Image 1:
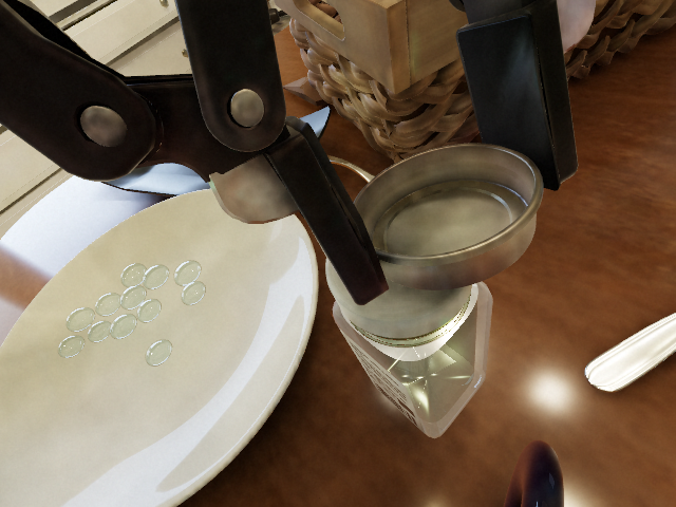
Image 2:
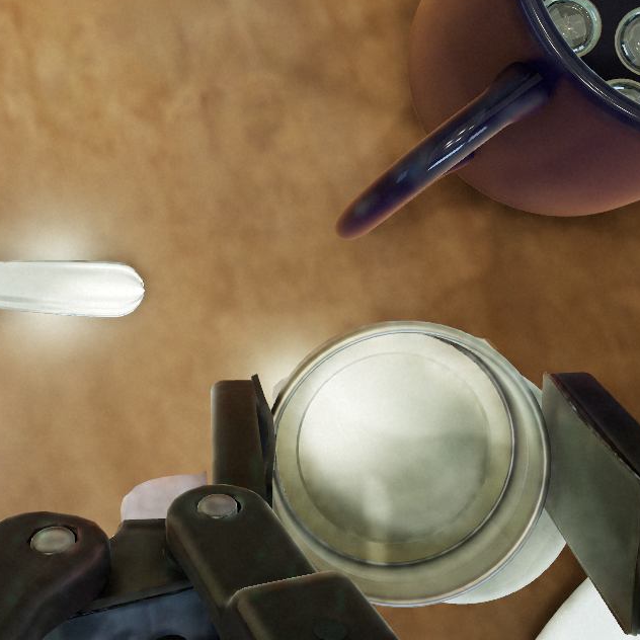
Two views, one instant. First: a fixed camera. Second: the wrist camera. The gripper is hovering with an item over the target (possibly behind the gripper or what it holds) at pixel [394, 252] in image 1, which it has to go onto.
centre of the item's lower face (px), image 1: (444, 229)
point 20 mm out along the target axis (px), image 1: (380, 201)
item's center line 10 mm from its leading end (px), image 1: (436, 197)
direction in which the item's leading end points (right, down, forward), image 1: [0.36, 0.71, 0.61]
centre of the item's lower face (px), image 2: (392, 446)
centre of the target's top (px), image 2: (461, 479)
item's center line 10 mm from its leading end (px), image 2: (404, 464)
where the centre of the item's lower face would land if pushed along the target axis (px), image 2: (385, 443)
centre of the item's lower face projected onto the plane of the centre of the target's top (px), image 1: (445, 243)
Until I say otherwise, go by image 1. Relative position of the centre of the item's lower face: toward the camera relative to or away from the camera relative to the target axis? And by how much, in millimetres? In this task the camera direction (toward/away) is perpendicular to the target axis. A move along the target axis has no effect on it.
0 mm
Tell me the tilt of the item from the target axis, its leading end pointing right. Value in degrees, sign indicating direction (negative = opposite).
5.5
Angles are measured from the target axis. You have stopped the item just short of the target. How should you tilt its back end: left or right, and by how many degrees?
Right, 5.5°
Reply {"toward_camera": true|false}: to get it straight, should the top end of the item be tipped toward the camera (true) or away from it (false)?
{"toward_camera": true}
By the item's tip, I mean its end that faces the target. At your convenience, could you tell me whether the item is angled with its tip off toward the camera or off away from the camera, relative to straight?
Toward
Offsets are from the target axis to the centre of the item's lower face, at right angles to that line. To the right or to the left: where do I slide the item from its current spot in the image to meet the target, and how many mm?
To the left, 14 mm
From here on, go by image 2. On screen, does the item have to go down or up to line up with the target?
Down
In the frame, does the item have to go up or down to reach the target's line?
It has to go down in the frame.
